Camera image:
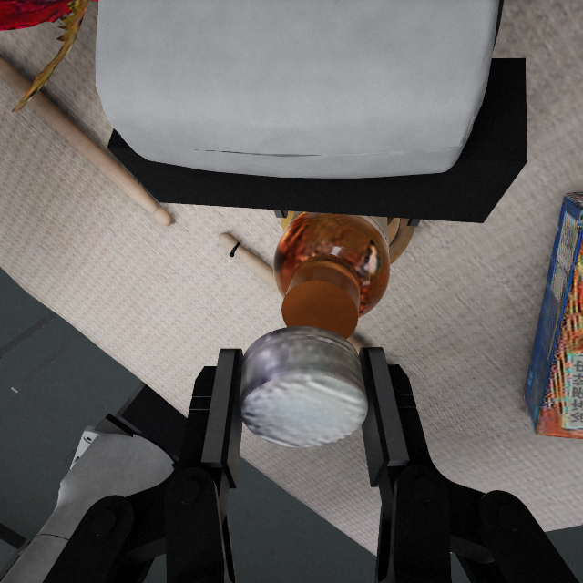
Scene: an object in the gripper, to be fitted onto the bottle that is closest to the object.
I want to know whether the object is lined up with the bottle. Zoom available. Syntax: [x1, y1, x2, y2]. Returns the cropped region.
[180, 220, 430, 470]
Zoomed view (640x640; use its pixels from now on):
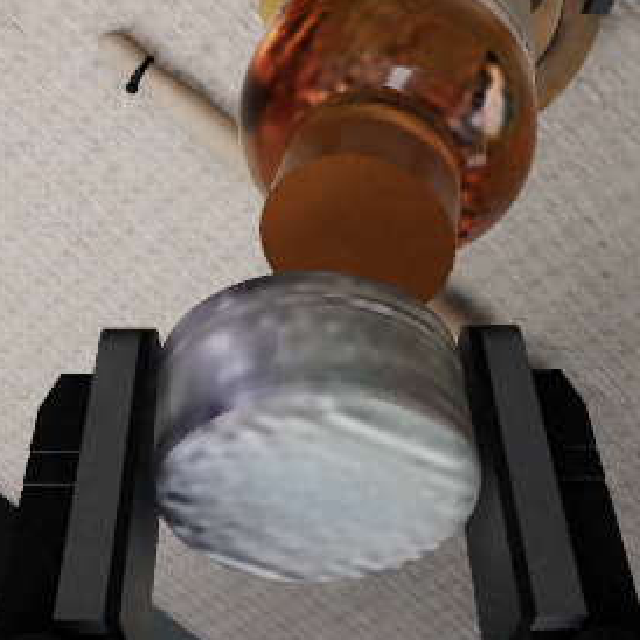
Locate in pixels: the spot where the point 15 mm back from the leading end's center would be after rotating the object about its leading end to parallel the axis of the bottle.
(283, 460)
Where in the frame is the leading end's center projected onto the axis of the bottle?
(308, 397)
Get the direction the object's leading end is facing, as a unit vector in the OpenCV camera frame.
[-0.01, -0.62, 0.78]
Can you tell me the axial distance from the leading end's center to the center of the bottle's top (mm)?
38.7 mm
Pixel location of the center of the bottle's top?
(355, 242)
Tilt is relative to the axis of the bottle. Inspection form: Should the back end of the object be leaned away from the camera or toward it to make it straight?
The back end should be leaned 5.2° toward the camera.
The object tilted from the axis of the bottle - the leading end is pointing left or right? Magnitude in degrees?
left, 14.6 deg
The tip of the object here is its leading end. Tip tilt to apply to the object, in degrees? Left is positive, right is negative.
-14.6°
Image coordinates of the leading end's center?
(308, 378)
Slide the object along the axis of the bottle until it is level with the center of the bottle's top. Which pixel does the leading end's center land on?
(355, 225)
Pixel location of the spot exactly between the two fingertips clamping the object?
(309, 397)
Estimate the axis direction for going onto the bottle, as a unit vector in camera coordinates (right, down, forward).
[0.23, -0.50, 0.84]
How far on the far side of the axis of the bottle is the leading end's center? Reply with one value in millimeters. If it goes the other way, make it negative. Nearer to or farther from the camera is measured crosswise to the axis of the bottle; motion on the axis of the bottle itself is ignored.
-3.4
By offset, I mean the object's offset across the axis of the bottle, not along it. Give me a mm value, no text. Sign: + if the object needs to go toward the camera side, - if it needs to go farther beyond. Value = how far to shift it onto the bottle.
-3.4
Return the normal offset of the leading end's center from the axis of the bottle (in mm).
3.5 mm
